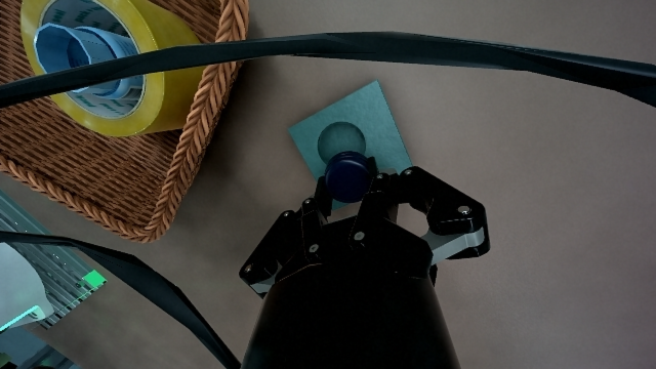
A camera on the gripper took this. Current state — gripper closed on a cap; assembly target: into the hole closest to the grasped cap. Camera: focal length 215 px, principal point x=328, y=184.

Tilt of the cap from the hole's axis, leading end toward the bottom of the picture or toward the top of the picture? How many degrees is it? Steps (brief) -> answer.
Leading end at x=348, y=172
20 mm back along its center line: x=348, y=183
If it were straight, that would be at x=348, y=179
The difference has a component of 4.2 px toward the bottom of the picture
At about 1.08 px/mm, that's 4.2 / 1.08 = 3.9 mm
Its rear end leans asin(3.9 / 20) = 11° that way, so its leading end points toward the top of the picture
Answer: Up, 11°
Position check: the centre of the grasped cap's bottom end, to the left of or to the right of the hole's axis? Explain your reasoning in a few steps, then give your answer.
Leading end at x=348, y=172, hole at x=341, y=146
Gap along the axis ≈ 10.4 mm
Pushed straight in, it lands at x=349, y=169
Its miss has a component of 8.4 px to the right
Scale that way ≈ 1.02 px/mm
Offset = 8.4 / 1.02 = 8.2 mm
Answer: Right
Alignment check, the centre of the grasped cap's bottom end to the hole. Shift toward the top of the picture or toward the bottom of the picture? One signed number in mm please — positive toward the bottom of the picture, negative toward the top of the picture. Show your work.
Leading end at x=348, y=172, hole at x=341, y=146
Gap along the axis ≈ 10.4 mm
Pushed straight in, it lands at x=349, y=169
Its miss has a component of 22.8 px toward the bottom of the picture
Scale that way ≈ 1.0 px/mm
Offset = 22.8 / 1.0 = 22.8 mm
Answer: -22.8
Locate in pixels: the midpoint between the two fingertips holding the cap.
x=349, y=174
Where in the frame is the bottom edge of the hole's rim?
x=340, y=170
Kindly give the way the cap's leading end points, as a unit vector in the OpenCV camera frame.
[0.08, -0.53, 0.85]
